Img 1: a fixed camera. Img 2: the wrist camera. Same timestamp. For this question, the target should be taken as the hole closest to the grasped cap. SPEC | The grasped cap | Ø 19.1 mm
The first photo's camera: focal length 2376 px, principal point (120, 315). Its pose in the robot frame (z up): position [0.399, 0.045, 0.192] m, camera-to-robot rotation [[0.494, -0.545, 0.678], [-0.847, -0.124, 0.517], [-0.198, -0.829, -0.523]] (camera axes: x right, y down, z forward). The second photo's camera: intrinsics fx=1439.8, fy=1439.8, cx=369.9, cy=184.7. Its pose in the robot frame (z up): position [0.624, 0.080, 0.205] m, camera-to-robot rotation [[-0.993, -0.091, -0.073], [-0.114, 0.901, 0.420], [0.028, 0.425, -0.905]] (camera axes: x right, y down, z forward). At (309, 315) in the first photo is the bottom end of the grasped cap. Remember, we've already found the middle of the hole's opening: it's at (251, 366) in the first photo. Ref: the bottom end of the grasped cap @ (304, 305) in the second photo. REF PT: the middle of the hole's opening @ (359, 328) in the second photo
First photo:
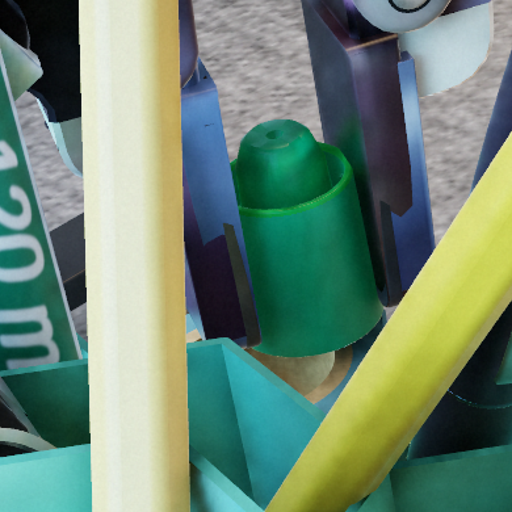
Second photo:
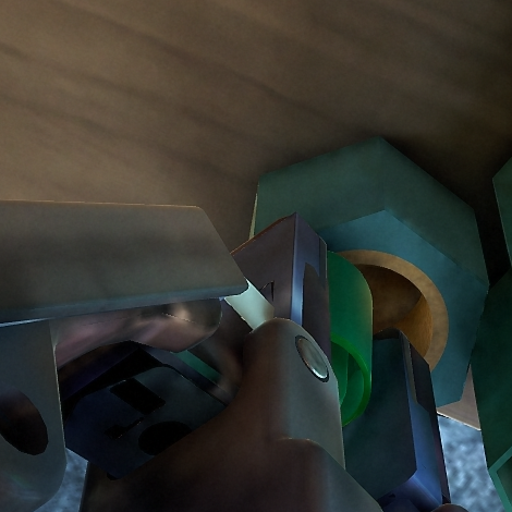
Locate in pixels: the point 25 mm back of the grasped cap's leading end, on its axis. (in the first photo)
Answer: (276, 146)
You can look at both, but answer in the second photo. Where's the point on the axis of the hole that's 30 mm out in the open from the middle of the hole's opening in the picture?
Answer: (364, 451)
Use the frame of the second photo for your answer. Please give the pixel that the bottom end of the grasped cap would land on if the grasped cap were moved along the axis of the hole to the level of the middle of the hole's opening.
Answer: (304, 295)
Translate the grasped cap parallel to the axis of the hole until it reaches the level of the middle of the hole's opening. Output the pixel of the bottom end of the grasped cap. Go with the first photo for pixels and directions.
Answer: (313, 334)
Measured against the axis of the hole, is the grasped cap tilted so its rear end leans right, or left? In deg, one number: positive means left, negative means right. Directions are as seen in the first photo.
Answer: 0
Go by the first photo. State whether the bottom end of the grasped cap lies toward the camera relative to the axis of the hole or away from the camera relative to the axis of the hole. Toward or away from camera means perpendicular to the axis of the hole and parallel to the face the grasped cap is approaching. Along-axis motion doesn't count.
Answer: away
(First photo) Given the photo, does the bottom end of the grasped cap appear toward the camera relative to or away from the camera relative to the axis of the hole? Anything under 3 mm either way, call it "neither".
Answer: away
